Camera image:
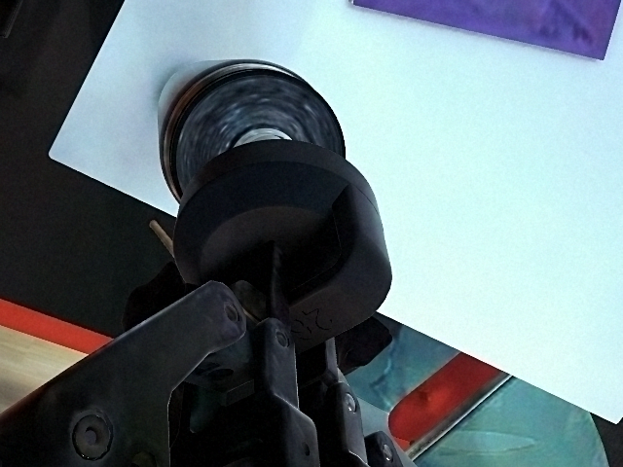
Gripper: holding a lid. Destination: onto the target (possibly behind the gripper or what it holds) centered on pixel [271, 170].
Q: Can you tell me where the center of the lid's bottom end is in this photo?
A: [279, 227]
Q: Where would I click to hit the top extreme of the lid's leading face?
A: [277, 138]
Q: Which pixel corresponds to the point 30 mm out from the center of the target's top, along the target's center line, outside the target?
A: [289, 187]
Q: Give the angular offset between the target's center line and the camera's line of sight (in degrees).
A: 16
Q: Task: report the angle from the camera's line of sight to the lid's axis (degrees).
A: 38
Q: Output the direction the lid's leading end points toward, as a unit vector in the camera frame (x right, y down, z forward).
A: [-0.05, -0.62, 0.78]
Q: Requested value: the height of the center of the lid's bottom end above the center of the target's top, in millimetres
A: 18
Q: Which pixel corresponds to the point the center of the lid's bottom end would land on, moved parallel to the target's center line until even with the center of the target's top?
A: [270, 214]
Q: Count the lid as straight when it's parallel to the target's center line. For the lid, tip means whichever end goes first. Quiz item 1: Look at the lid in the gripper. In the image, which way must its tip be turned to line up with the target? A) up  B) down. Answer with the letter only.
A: B
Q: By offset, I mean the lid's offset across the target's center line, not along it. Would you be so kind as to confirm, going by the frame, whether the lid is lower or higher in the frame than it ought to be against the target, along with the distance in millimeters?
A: Lower, 18 mm
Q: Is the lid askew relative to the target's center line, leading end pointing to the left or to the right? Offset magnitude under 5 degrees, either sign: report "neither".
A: right
